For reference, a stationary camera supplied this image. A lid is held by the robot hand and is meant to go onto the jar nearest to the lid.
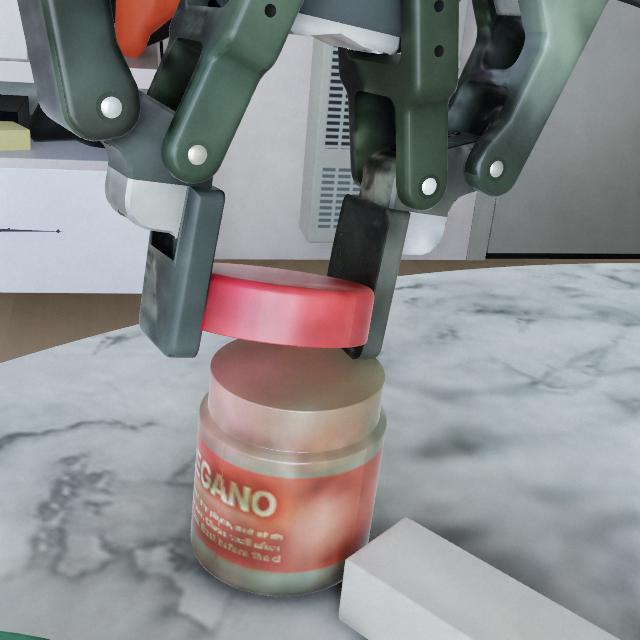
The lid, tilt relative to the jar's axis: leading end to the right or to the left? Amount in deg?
Left, 3°
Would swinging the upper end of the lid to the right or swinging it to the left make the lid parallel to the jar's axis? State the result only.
Left
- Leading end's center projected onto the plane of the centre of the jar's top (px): x=270, y=362
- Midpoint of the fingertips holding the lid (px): x=258, y=352
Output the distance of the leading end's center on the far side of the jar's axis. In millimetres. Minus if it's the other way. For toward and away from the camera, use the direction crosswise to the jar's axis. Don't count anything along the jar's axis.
0.8
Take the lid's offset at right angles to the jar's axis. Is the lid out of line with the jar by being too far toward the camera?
No
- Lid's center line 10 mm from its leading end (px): x=277, y=286
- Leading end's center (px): x=272, y=328
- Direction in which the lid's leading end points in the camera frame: [-0.14, 0.98, 0.13]
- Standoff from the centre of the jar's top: 9.0 mm
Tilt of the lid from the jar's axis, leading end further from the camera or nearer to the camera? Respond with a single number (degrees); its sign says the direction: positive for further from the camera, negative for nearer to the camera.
-16
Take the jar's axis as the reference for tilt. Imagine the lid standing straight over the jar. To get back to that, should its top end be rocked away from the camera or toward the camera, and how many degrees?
Toward the camera, 16 degrees.
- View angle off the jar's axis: 63°
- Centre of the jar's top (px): x=298, y=366
